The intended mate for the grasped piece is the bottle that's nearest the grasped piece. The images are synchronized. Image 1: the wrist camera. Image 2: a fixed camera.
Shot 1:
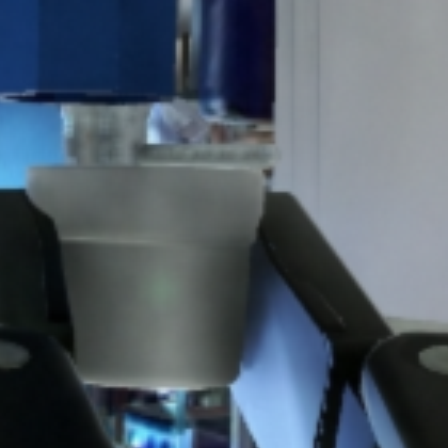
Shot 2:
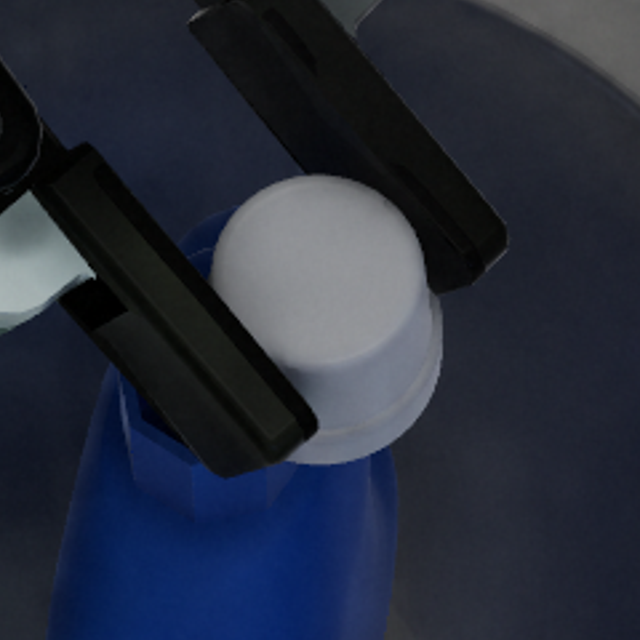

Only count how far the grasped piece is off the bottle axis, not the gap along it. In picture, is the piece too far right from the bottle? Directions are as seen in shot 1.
Yes
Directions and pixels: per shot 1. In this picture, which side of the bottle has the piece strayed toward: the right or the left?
It has strayed toward the right.
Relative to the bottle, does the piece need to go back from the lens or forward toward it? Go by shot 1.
Forward toward the lens, 9.2 mm.
